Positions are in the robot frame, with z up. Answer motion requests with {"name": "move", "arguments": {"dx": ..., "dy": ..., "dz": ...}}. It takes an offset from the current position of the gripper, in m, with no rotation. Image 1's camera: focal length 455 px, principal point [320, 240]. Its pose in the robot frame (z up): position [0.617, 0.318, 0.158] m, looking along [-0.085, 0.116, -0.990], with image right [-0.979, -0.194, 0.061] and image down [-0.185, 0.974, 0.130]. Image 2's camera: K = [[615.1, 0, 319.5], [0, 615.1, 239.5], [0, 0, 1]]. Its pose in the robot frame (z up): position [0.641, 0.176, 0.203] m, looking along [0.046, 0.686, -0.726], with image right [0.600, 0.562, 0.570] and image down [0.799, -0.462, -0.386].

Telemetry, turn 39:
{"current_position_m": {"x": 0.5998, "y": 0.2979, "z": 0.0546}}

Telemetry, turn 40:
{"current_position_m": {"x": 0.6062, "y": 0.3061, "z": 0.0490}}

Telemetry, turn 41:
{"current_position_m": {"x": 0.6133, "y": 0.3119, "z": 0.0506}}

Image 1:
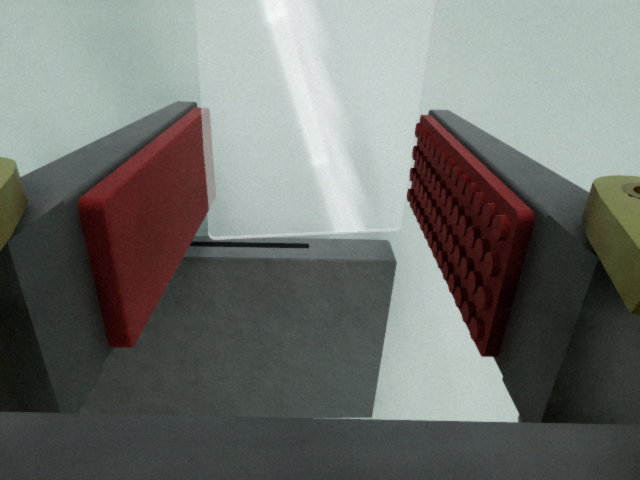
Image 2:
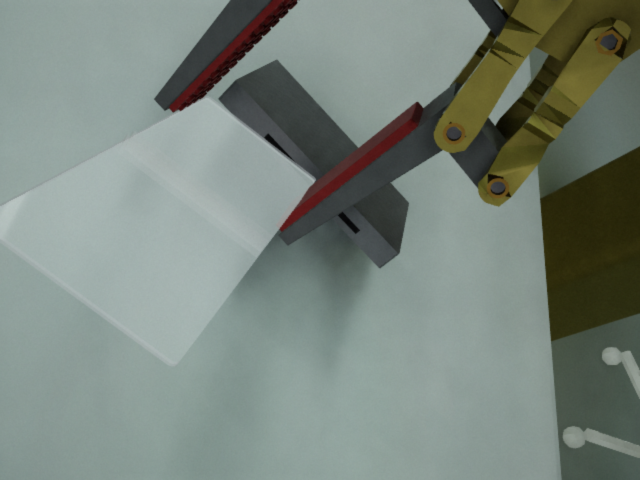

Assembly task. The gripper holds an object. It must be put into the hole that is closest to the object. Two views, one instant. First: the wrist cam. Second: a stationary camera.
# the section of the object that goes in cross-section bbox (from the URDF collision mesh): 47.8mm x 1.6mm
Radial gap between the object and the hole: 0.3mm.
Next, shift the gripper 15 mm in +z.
{"name": "move", "arguments": {"dx": 0.0000, "dy": 0.0000, "dz": 0.0150}}
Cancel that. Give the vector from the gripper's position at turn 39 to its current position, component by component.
{"x": 0.0135, "y": 0.0140, "z": -0.0040}
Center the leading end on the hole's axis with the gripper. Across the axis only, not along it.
{"name": "move", "arguments": {"dx": 0.0239, "dy": 0.0045, "dz": 0.0009}}
